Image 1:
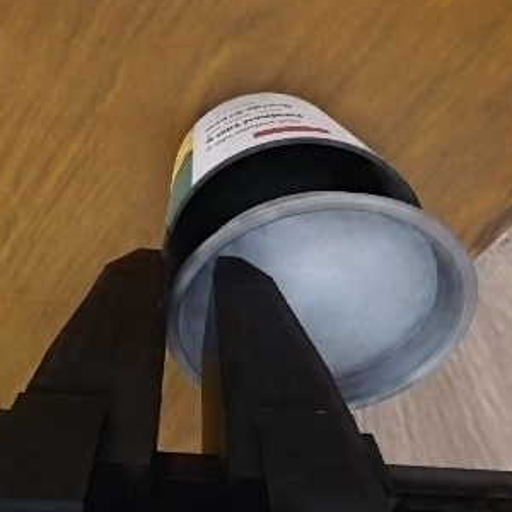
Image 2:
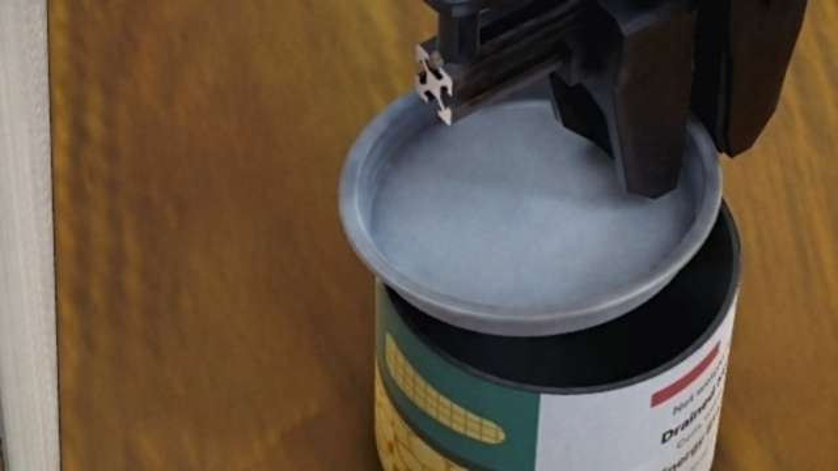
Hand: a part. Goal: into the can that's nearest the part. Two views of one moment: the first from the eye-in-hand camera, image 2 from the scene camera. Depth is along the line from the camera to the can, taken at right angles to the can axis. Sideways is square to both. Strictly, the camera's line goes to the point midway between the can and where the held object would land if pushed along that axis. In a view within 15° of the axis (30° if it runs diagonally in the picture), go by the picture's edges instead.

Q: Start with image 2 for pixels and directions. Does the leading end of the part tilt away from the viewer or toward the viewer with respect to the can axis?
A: toward

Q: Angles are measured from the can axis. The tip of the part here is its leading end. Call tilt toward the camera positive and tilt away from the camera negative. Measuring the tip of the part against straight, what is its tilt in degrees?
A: +5°
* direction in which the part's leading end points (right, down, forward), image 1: [-0.02, -0.48, 0.88]
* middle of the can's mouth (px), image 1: (294, 264)
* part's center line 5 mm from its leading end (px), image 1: (314, 314)

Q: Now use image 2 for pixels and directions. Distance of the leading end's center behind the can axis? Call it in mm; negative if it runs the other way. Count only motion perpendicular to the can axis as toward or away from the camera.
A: 1.6
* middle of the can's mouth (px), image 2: (558, 248)

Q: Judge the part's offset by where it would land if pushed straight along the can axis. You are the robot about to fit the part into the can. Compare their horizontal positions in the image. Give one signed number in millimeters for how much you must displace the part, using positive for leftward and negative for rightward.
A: -5.2 mm
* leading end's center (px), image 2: (531, 216)
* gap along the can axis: 6.5 mm
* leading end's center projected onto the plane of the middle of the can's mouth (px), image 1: (302, 281)

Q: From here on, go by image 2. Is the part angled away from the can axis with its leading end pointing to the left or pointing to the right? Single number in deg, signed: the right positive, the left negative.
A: 5
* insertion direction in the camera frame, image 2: [-0.01, 0.64, 0.77]
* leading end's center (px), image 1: (308, 297)
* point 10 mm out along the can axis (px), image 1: (303, 290)
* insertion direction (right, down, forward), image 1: [-0.02, -0.36, 0.93]
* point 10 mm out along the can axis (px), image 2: (561, 212)
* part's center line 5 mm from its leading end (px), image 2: (530, 195)
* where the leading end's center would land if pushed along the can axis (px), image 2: (530, 239)
